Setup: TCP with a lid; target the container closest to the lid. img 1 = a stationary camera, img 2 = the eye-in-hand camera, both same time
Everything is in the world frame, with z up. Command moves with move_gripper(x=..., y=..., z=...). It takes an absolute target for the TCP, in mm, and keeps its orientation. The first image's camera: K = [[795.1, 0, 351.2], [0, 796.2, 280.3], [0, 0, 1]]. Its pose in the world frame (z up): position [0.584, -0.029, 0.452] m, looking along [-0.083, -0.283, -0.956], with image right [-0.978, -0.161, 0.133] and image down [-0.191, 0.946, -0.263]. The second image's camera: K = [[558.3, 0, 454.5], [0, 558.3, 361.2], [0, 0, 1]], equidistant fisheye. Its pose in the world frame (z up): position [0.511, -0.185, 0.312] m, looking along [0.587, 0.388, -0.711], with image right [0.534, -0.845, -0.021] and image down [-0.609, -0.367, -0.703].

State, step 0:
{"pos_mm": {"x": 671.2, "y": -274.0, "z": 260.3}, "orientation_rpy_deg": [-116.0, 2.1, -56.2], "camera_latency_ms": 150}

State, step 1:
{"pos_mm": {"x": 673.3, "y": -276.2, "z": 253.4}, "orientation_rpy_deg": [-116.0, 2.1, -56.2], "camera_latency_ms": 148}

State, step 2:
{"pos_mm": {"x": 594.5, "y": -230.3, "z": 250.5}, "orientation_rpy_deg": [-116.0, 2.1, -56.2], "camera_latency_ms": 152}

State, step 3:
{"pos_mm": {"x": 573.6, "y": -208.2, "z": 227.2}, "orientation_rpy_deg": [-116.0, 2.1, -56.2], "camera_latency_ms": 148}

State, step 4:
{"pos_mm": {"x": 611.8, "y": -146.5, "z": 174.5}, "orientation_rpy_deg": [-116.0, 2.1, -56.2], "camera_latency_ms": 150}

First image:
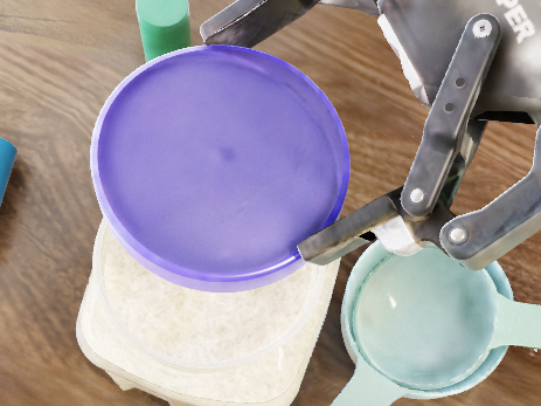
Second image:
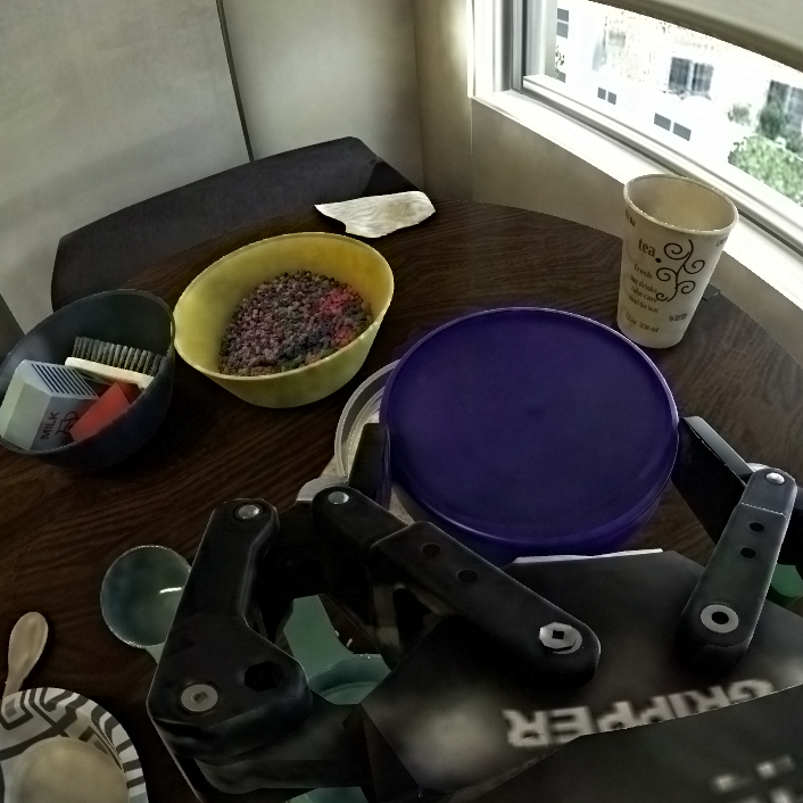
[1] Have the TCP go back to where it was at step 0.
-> move_gripper(x=671.2, y=-274.0, z=260.3)

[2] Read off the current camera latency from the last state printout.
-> 150 ms

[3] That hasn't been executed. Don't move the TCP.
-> move_gripper(x=611.8, y=-146.5, z=174.5)

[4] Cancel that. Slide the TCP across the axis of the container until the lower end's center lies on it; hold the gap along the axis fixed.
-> move_gripper(x=610.6, y=-118.1, z=174.5)
